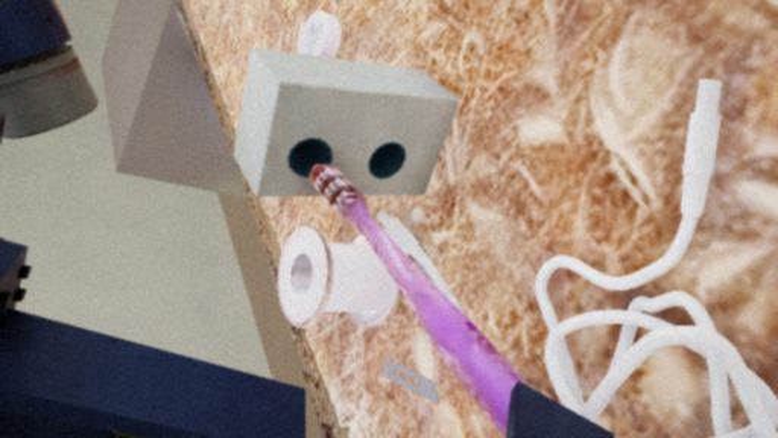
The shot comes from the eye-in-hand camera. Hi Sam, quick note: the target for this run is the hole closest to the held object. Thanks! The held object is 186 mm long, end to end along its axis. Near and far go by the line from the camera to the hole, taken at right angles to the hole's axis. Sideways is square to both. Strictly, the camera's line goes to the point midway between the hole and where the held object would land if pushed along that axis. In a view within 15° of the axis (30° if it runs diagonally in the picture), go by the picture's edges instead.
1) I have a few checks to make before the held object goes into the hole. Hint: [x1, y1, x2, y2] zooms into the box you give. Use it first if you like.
[230, 90, 390, 250]
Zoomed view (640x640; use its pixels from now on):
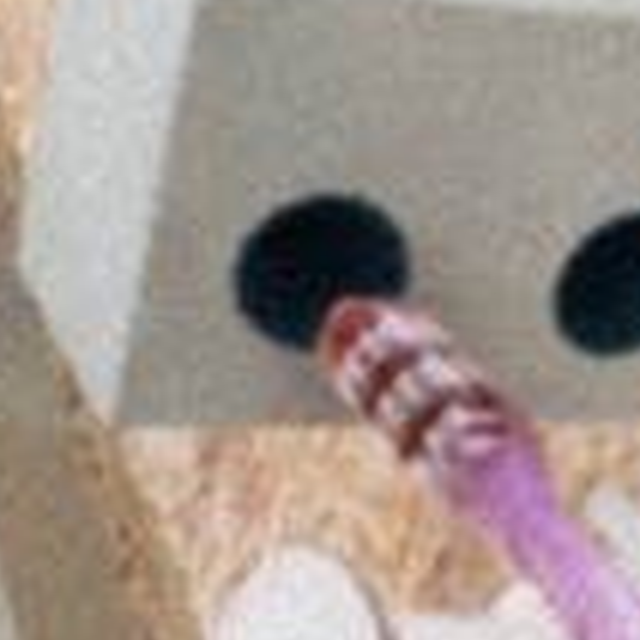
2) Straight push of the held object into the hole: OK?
Not yet. Tilt the held object's tail end 2 degrees left and 2 degrees to the near side, pivoting on its leading end. Move the held object 4.8 mm to the near side. Then push it straight in.
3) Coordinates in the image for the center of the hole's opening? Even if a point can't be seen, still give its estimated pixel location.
(322, 276)
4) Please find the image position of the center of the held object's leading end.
(358, 320)
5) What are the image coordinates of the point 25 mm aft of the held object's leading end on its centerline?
(465, 450)
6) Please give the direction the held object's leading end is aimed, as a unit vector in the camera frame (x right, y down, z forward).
[-0.51, -0.57, 0.65]
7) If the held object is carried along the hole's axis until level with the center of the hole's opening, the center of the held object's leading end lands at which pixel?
(346, 304)
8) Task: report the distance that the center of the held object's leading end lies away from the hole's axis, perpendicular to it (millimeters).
4.8
